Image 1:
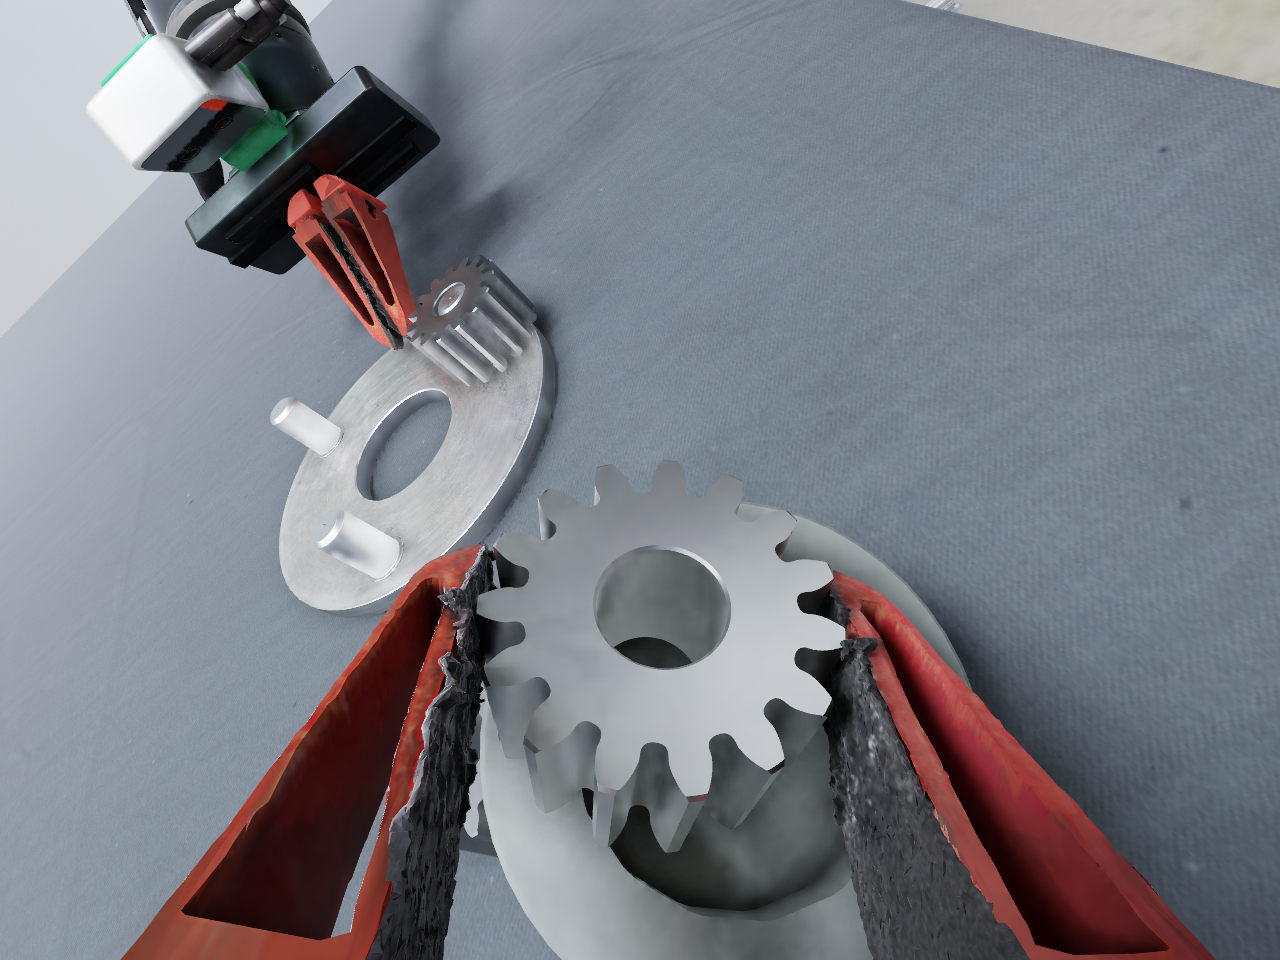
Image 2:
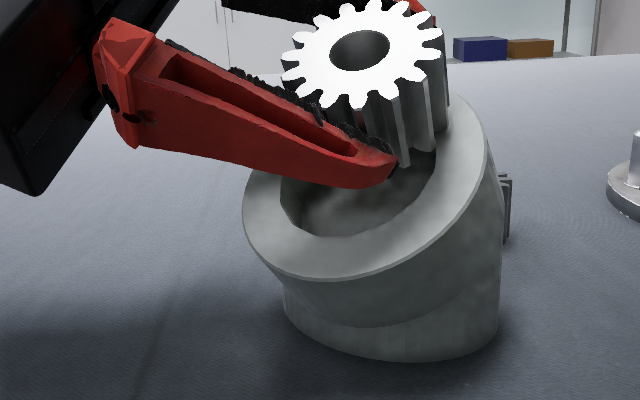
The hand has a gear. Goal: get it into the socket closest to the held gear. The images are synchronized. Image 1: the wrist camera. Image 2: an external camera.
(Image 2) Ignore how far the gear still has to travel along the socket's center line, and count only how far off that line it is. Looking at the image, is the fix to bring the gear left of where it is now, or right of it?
The fix is to bring it left.

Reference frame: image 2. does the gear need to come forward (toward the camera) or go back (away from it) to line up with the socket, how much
forward, 8.4 mm

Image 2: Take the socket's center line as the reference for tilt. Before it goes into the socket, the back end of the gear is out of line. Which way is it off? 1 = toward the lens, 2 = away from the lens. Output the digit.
1

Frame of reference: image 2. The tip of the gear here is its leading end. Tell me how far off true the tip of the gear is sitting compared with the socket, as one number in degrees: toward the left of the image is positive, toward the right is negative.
8.6°
